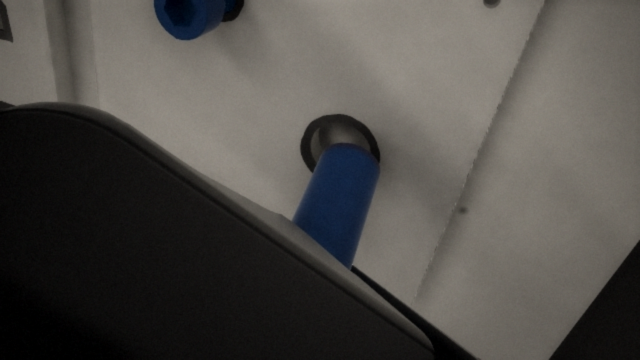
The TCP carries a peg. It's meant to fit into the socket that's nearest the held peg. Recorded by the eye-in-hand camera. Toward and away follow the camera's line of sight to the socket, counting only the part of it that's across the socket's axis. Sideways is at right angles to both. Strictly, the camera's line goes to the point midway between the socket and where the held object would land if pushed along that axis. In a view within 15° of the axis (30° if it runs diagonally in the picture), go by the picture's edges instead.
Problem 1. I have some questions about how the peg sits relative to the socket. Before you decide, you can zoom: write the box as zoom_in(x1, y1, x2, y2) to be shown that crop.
zoom_in(240, 60, 440, 260)
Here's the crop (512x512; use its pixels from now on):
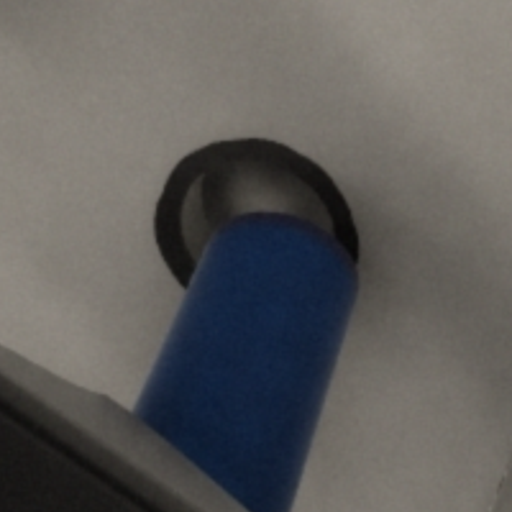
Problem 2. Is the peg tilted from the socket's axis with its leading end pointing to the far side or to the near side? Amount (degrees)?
13° to the near side
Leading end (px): [282, 269]
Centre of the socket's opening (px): [255, 235]
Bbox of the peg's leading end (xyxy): [206, 208, 360, 326]
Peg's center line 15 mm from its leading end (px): [241, 376]
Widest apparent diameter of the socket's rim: 163 px
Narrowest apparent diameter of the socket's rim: 139 px
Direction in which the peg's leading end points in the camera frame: [0.30, -0.69, 0.66]
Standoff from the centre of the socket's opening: 4.2 mm
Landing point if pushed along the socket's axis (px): [292, 251]
